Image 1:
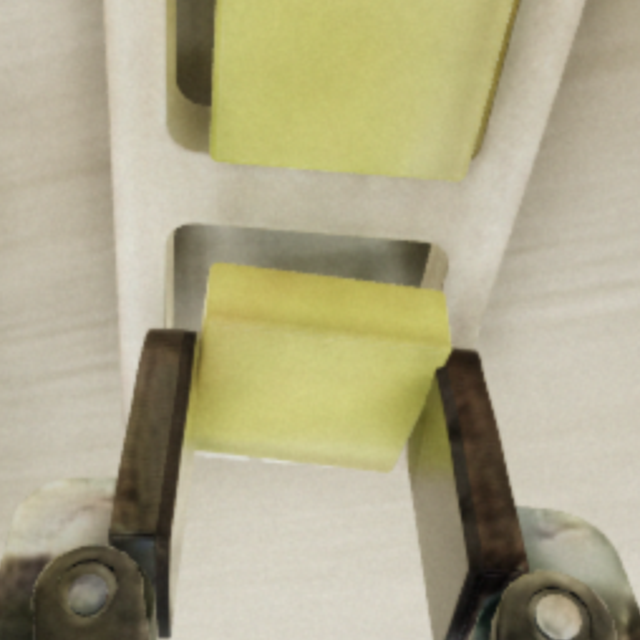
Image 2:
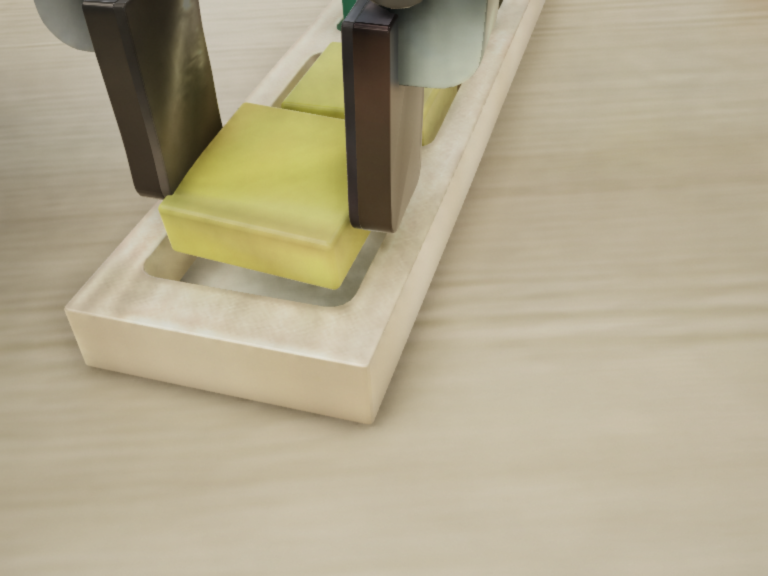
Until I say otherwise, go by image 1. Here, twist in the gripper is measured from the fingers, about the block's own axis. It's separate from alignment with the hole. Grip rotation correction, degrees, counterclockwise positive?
+6°

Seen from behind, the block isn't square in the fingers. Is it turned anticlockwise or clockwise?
clockwise

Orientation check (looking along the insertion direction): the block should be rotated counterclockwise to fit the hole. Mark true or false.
True

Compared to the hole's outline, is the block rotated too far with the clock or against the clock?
with

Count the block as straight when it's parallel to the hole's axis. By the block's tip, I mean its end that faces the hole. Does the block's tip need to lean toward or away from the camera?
It needs to lean away from the camera.

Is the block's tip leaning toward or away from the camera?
It's leaning toward the camera.

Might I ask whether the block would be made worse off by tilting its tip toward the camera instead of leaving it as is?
Yes

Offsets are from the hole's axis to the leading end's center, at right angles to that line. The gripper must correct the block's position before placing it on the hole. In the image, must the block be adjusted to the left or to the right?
To the left
